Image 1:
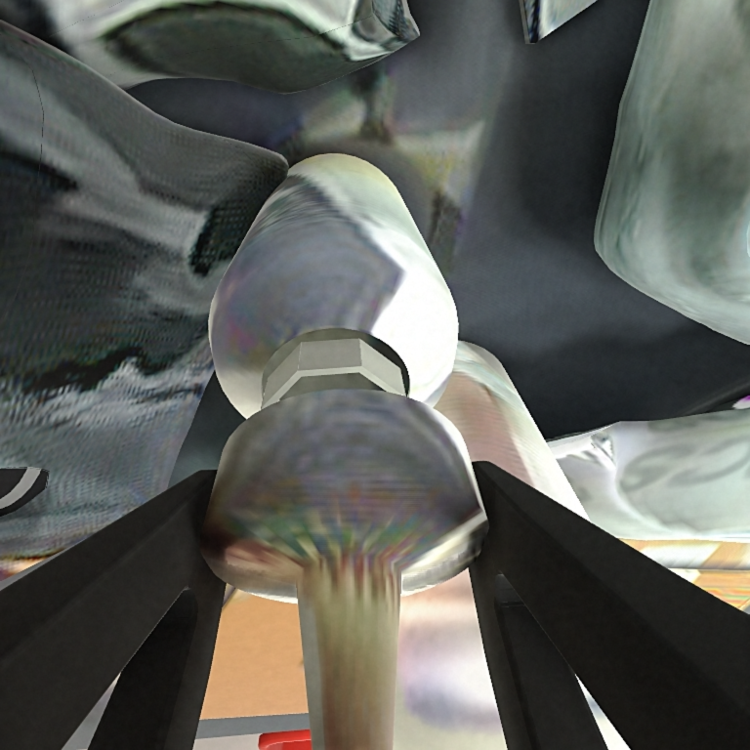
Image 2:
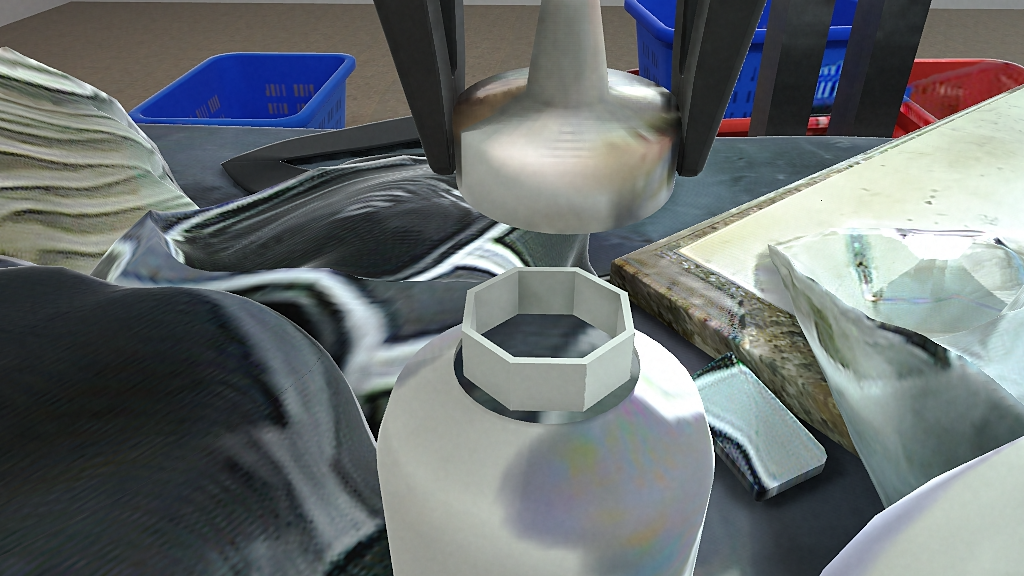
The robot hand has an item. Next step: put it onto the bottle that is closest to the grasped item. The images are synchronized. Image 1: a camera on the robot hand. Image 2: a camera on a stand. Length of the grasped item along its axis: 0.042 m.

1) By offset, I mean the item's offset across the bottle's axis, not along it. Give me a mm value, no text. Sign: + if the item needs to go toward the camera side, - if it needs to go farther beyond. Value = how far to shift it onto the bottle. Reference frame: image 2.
9.9
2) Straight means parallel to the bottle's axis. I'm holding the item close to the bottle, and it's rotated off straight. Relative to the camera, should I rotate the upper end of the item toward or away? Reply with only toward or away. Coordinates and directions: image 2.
away
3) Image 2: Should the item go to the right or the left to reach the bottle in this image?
The left
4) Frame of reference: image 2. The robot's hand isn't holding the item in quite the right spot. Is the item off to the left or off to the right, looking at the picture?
It's off to the right.
